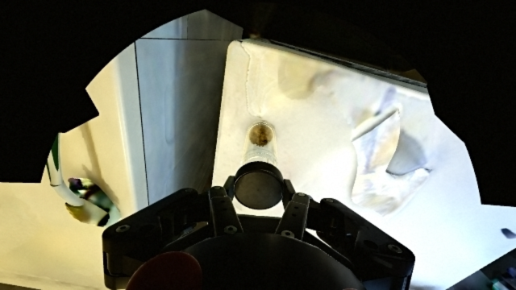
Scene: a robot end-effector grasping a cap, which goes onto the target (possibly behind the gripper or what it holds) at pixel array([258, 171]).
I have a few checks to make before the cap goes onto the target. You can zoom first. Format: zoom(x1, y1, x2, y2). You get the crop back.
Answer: zoom(210, 120, 310, 220)
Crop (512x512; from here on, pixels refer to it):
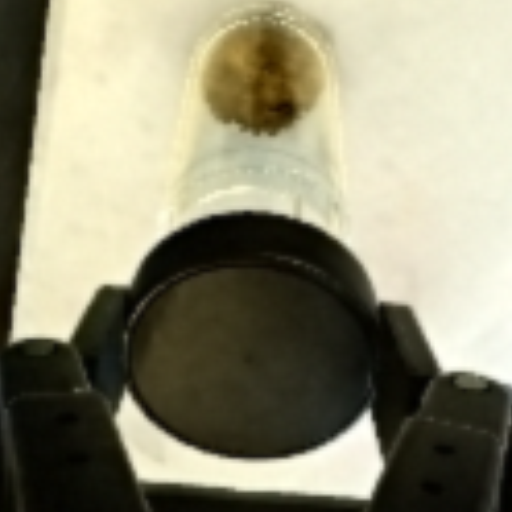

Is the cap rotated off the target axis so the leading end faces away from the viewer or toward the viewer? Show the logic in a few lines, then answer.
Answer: Leading end at x=252, y=316
10 mm back along its center line: x=250, y=349
If it were straight, that would be at x=250, y=352
The difference has a component of 2.1 px toward the viewer
At about 3.94 px/mm, that's 2.1 / 3.94 = 0.5 mm
Its tail end leans asin(0.5 / 10) = 3° that way, so its leading end points away from the viewer
So: Away

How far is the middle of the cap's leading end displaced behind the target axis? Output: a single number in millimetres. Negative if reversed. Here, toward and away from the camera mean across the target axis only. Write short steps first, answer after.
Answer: Leading end at x=252, y=316, target at x=252, y=263
Gap along the axis ≈ 31.7 mm
Pushed straight on, it lands at x=259, y=224
Its miss has a component of 39.6 px toward the viewer
Scale that way ≈ 3.48 px/mm
Offset = 39.6 / 3.48 = 11.4 mm
So: -11.4

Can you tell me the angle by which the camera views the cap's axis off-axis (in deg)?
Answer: 38

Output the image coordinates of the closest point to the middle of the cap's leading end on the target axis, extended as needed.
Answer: x=244, y=358
